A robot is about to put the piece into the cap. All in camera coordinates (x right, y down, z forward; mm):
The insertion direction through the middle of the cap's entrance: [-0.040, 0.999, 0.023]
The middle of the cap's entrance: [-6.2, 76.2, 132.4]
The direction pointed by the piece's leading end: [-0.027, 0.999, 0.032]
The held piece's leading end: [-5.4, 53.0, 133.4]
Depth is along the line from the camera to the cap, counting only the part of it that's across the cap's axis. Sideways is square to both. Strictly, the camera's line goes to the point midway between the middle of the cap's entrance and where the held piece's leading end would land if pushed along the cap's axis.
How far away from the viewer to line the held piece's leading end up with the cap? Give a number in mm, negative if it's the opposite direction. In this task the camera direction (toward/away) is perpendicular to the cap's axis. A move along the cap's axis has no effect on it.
-1.5

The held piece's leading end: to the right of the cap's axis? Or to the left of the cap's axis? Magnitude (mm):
0.1 mm left

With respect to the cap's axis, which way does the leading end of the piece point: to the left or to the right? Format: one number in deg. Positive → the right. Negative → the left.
1

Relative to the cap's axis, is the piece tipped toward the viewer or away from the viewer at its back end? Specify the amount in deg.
1 degree toward
